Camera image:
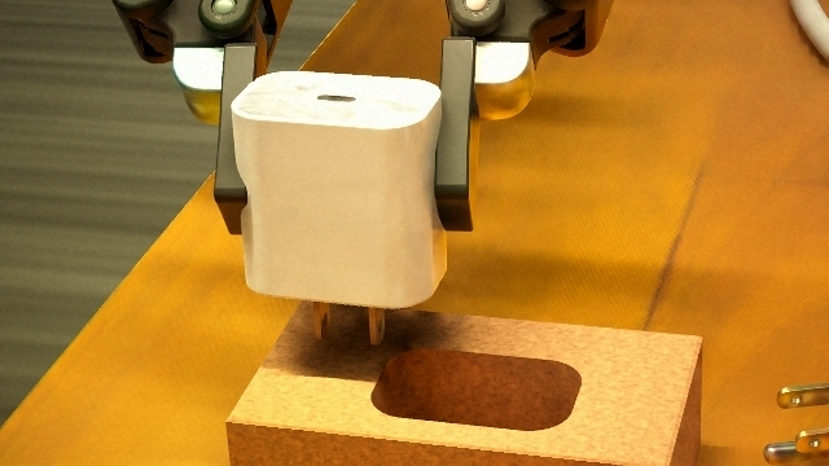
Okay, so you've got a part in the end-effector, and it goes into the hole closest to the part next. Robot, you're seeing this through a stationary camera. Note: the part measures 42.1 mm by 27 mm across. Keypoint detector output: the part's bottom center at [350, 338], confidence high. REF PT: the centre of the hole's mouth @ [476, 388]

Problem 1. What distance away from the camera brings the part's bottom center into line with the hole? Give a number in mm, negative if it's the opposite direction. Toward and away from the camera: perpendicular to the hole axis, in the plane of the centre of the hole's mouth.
-18.0
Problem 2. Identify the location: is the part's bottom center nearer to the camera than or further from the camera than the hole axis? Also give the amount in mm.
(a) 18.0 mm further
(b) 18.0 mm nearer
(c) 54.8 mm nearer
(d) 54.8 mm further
a
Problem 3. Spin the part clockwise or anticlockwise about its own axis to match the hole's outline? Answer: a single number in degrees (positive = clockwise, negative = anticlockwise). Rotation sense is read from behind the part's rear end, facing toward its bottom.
-1
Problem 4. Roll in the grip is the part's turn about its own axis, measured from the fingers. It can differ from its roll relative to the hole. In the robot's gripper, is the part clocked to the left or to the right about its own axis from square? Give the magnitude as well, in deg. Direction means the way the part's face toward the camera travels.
Left, 10°
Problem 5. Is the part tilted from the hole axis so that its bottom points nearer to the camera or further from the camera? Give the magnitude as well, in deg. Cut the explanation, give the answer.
Nearer, 2°
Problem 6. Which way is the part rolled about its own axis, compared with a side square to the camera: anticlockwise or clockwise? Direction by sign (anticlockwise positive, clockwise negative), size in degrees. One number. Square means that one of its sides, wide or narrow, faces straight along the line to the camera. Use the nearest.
-19
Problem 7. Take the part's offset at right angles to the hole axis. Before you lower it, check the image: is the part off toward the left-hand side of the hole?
Yes
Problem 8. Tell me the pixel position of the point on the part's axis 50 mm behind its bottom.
[338, 131]
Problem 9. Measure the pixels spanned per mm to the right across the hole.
4.7
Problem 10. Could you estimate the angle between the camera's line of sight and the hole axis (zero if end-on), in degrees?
58°
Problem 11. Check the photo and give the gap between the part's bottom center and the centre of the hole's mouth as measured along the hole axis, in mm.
3.4 mm
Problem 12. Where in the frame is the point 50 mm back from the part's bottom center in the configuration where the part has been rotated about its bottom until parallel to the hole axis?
[335, 134]
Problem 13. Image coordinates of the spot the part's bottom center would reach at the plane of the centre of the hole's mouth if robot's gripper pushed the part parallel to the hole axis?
[351, 351]
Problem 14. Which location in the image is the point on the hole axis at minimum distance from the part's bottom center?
[476, 374]
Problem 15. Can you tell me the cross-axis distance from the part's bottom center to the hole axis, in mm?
32.3 mm
